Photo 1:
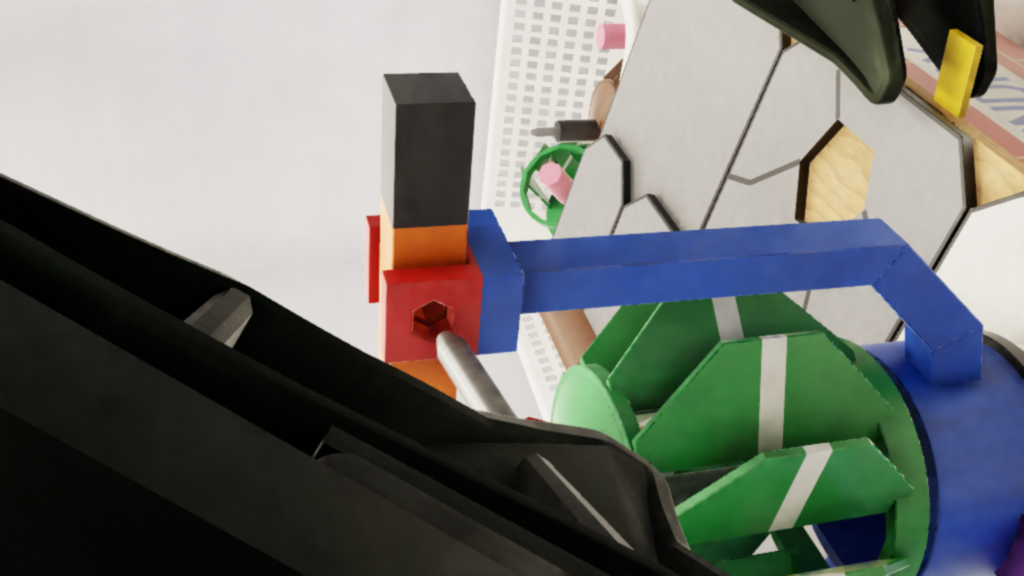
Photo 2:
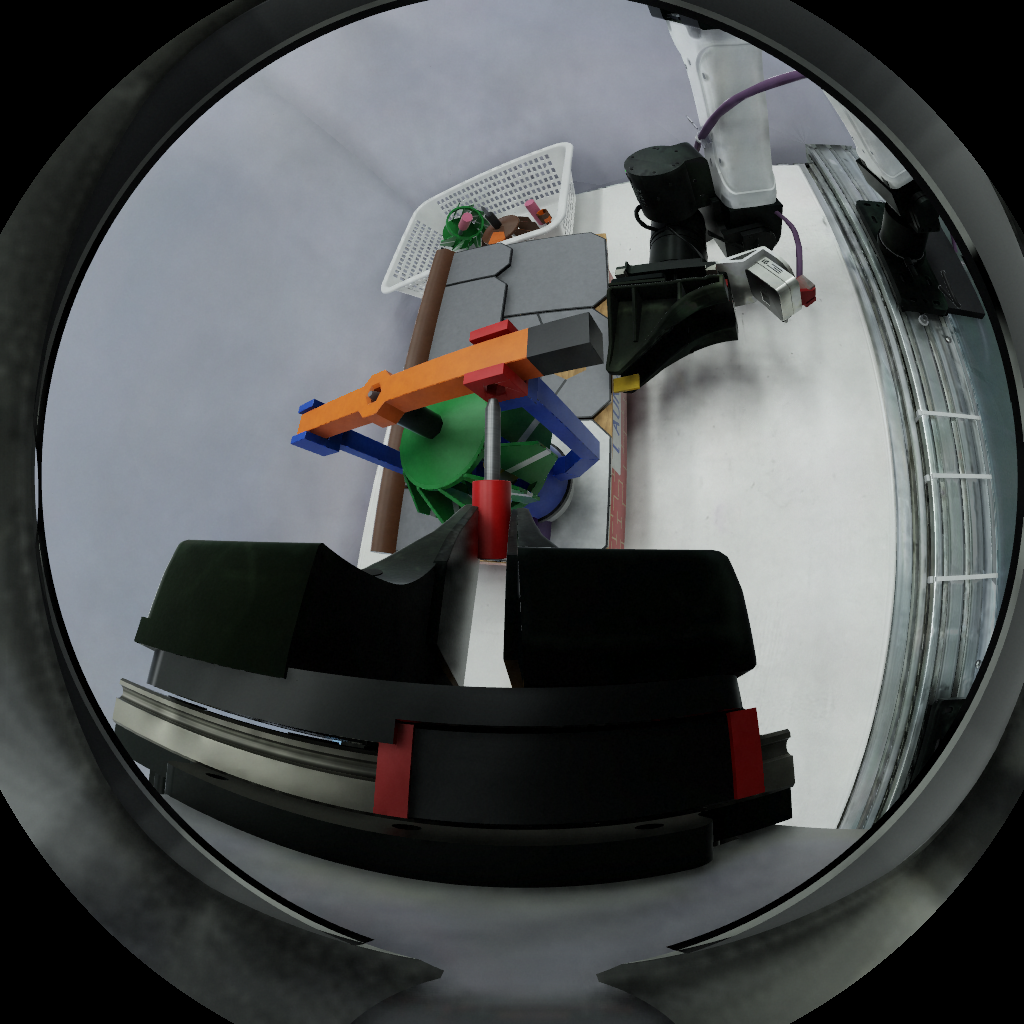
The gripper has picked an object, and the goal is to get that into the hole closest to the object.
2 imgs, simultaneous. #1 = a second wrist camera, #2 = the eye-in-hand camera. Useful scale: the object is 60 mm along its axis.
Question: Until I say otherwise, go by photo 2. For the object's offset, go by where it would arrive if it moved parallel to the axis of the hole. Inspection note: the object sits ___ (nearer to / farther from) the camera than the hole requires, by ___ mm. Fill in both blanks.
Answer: Farther from, 2 mm
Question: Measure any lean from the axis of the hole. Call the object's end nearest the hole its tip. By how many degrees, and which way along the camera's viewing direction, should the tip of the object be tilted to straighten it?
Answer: 10° away from the camera
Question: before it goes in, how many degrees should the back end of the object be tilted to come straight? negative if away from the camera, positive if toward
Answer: +10°
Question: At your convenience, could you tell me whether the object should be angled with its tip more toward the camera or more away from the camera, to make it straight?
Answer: Away
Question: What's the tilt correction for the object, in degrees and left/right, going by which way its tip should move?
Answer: 4° right
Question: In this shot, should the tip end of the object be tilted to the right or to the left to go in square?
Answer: It should be tilted to the right.
